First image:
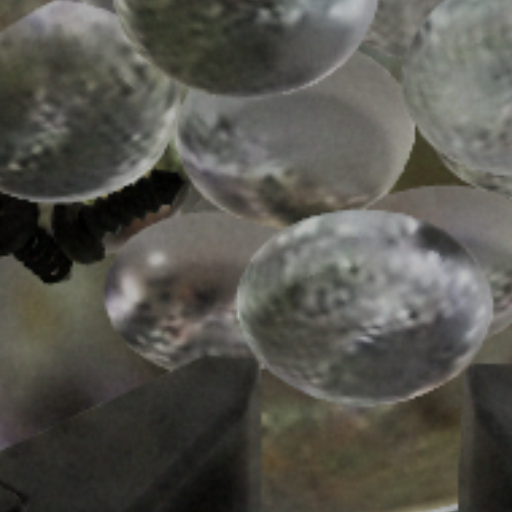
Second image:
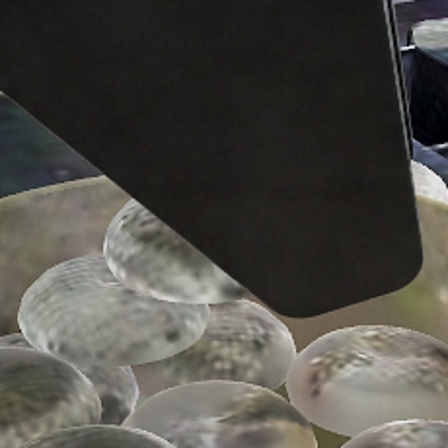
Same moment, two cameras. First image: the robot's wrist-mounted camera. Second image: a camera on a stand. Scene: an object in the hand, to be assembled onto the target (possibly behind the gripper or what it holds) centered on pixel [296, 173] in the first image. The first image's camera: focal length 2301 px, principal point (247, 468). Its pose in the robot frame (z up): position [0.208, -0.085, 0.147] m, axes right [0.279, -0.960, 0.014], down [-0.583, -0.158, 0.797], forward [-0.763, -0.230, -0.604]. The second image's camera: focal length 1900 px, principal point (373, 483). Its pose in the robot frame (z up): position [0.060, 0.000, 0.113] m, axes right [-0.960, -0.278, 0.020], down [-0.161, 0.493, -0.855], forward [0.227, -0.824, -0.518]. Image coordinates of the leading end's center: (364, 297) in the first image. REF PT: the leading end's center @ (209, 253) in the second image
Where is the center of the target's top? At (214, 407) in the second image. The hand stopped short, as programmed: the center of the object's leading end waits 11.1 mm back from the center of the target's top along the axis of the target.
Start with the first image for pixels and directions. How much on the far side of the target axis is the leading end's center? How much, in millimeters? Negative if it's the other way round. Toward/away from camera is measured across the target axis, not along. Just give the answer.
-0.2
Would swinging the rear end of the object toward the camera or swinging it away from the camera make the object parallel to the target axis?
away
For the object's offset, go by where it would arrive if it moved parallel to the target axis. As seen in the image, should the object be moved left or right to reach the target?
Left
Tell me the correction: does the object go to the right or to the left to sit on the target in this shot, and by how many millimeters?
To the left, 3.9 millimeters
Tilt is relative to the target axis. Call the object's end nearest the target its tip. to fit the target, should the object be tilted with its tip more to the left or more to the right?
left
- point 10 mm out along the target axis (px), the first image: (300, 289)
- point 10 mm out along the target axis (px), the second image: (211, 289)
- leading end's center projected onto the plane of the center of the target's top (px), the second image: (212, 383)
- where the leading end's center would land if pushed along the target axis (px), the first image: (356, 168)
